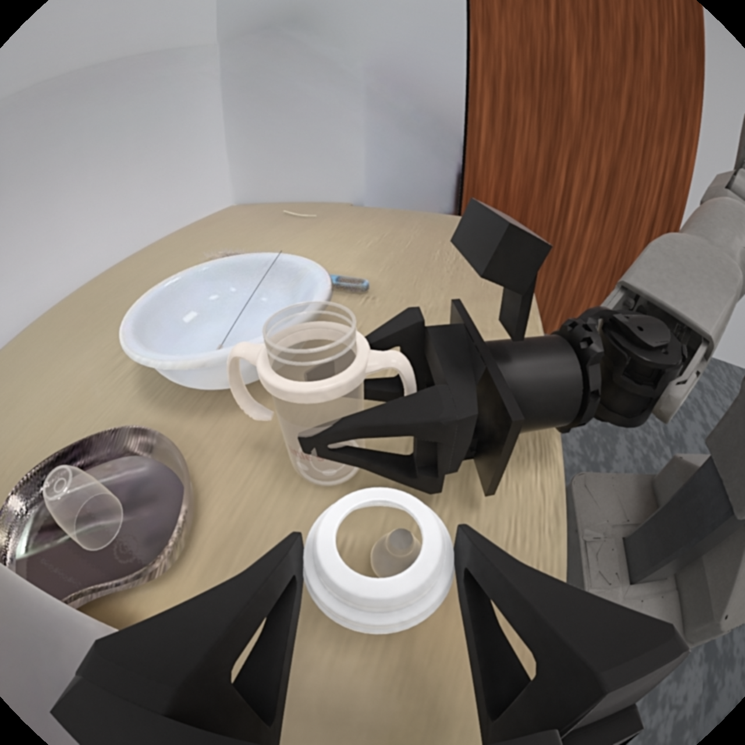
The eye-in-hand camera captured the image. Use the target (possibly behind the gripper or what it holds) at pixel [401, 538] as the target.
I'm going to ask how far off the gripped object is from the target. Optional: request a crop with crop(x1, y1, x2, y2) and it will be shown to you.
crop(230, 440, 470, 680)
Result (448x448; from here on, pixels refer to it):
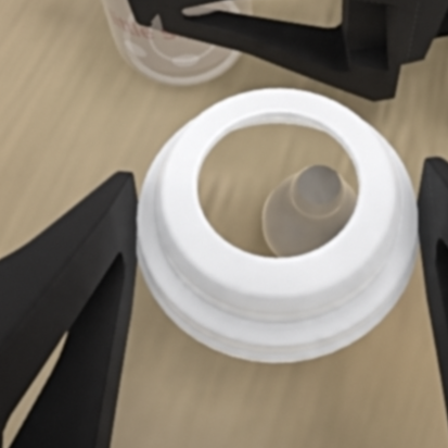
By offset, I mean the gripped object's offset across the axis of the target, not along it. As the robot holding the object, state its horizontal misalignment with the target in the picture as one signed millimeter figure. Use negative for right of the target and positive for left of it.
+7 mm
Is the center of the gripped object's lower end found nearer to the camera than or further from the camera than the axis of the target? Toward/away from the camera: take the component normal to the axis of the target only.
Nearer
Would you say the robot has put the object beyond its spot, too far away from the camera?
No
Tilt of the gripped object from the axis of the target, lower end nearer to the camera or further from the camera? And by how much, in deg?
1° nearer
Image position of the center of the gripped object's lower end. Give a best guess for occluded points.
[277, 229]
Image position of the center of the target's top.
[319, 183]
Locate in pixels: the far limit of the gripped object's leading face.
[294, 112]
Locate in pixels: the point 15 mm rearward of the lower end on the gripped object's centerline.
[278, 201]
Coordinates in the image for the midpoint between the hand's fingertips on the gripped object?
[278, 194]
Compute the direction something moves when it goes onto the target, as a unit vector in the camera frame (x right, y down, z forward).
[0.00, 0.76, 0.65]
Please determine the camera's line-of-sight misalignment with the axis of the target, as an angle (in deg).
22
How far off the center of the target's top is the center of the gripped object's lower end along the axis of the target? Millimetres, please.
16 mm
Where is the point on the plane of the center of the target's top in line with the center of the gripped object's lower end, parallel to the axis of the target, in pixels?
[276, 251]
